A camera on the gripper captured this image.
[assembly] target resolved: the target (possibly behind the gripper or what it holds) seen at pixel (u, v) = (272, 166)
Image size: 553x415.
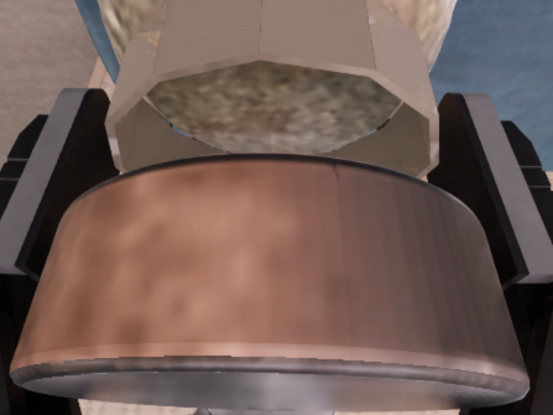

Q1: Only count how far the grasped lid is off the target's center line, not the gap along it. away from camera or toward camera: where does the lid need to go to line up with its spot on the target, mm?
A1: toward camera, 3.0 mm
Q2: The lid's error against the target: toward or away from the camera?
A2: Away
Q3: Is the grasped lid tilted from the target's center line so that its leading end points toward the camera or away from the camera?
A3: away
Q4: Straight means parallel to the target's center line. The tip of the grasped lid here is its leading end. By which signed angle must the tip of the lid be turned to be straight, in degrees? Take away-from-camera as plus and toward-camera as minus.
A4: -3°
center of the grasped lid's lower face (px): (270, 255)
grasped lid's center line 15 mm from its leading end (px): (268, 356)
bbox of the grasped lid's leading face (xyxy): [62, 146, 481, 304]
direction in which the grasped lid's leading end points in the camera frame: [0.02, -0.80, 0.60]
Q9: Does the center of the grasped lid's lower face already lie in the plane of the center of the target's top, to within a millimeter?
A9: no
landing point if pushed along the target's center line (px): (272, 173)
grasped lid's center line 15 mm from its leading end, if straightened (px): (268, 357)
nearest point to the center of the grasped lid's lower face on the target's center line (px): (270, 249)
